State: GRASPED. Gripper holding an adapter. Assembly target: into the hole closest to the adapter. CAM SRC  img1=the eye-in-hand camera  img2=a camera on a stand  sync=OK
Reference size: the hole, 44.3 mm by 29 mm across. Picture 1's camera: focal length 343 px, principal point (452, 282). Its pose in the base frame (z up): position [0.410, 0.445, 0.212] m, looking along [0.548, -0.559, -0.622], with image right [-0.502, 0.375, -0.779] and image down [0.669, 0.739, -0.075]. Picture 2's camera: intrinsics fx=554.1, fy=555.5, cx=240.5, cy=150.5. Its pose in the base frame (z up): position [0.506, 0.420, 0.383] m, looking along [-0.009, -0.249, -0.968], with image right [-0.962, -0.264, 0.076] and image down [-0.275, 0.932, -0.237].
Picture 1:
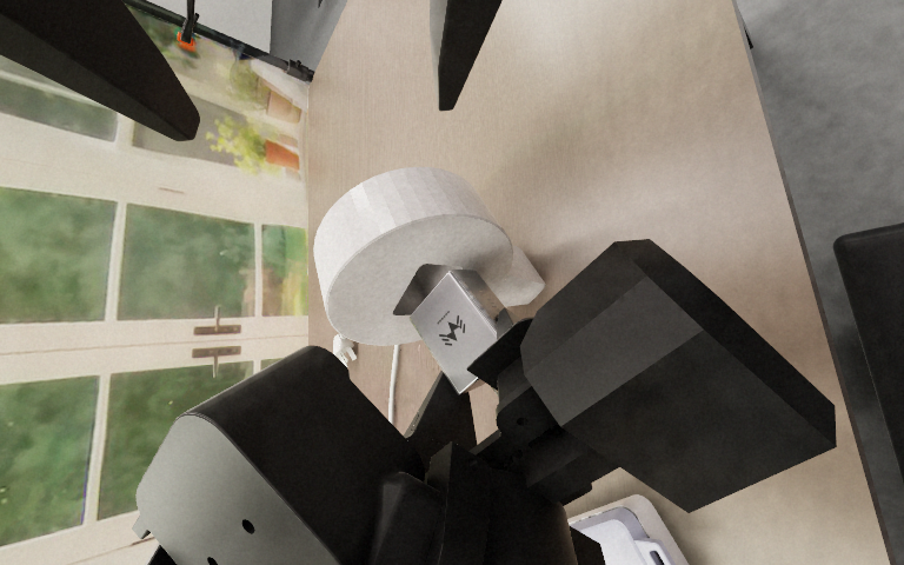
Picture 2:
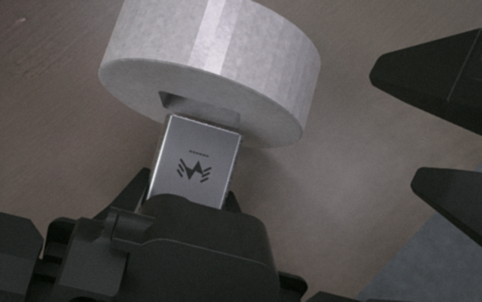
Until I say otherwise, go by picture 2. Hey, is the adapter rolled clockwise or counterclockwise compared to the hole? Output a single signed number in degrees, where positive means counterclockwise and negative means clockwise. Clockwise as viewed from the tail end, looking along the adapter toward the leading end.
-12

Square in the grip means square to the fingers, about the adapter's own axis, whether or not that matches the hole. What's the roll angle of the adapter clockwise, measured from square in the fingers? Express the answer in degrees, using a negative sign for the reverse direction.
-1

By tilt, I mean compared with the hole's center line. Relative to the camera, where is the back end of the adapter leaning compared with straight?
Away from the camera

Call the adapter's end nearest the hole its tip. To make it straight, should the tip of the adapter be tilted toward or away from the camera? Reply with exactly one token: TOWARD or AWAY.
AWAY

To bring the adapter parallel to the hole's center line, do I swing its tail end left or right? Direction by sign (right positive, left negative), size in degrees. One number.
-1

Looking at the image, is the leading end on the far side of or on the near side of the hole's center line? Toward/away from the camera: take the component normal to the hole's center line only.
Far side

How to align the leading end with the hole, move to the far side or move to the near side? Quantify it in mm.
Near side, 6 mm
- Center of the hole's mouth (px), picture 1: (427, 291)
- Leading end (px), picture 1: (442, 294)
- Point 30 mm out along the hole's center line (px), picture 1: (445, 334)
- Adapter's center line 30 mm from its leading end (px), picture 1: (472, 335)
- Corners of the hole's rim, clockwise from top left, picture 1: (421, 263), (465, 267), (431, 314), (390, 315)
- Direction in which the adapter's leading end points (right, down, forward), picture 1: [-0.55, -0.74, 0.39]
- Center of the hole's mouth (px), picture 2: (200, 110)
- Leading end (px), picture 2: (204, 124)
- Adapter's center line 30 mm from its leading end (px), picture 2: (189, 177)
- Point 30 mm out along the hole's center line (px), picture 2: (183, 162)
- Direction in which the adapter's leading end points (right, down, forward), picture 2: [0.28, -0.96, 0.01]
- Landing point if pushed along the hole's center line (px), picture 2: (207, 116)
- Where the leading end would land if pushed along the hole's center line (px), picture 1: (439, 287)

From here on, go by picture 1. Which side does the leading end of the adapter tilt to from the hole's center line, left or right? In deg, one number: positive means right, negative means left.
-10
